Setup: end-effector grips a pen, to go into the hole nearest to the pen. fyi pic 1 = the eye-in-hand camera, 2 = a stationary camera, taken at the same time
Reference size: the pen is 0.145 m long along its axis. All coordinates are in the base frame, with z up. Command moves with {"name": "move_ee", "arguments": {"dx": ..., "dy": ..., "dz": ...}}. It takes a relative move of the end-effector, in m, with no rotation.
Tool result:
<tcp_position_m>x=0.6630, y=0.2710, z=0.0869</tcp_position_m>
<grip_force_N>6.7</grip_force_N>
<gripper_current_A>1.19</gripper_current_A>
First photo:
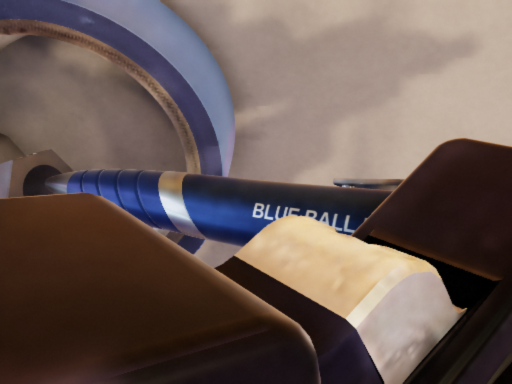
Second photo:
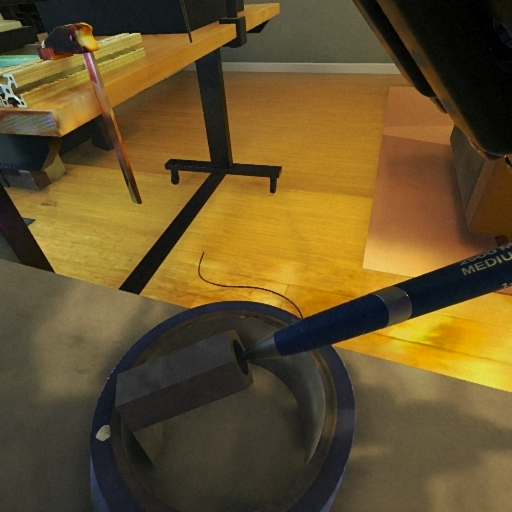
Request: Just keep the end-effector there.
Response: {"name": "move_ee", "arguments": {"dx": 0.0000, "dy": 0.0000, "dz": 0.0000}}
